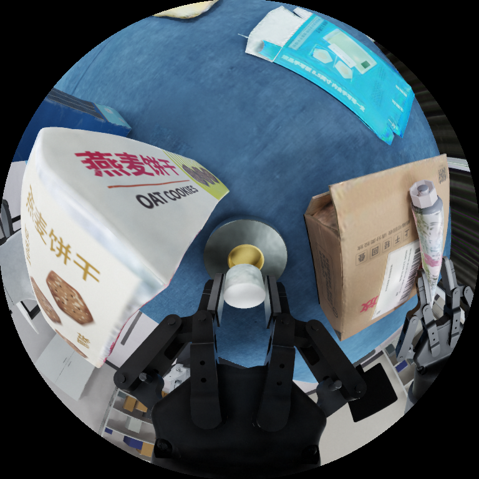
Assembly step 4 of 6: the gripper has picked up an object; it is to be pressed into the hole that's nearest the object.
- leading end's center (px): (243, 276)
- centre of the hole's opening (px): (245, 261)
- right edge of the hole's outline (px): (262, 260)
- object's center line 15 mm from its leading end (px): (244, 289)
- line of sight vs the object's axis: 47.3°
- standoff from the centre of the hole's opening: 27.1 mm
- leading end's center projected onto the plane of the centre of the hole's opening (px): (243, 261)
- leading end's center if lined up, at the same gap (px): (246, 276)
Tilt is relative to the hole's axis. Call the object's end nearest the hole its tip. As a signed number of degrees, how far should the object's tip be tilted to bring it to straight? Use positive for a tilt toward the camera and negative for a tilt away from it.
-12.8°
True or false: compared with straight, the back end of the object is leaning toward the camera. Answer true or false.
false
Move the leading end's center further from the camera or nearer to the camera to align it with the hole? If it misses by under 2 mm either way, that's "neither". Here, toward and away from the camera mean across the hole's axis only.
neither
